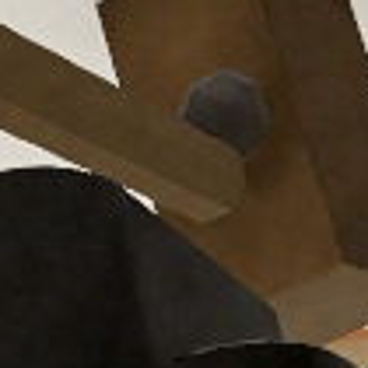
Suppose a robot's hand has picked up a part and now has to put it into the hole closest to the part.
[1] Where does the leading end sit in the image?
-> [207, 181]
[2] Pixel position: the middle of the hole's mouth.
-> [221, 121]
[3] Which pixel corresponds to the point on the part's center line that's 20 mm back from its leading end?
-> [113, 134]
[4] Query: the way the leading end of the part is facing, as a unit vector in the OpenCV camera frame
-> [0.42, 0.30, 0.86]
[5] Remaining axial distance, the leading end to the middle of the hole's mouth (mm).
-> 6.2 mm
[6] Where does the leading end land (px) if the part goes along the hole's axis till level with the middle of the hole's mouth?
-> [237, 189]
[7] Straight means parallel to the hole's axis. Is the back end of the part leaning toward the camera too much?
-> Yes
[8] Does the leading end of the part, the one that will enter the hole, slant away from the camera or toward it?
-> away
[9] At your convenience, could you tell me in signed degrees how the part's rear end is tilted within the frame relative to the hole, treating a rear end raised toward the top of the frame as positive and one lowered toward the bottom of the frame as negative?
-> +6°
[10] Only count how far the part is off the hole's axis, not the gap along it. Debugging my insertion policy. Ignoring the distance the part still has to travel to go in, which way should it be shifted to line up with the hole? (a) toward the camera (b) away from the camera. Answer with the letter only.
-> b
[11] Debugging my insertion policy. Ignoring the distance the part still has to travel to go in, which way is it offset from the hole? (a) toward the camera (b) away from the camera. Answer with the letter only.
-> a
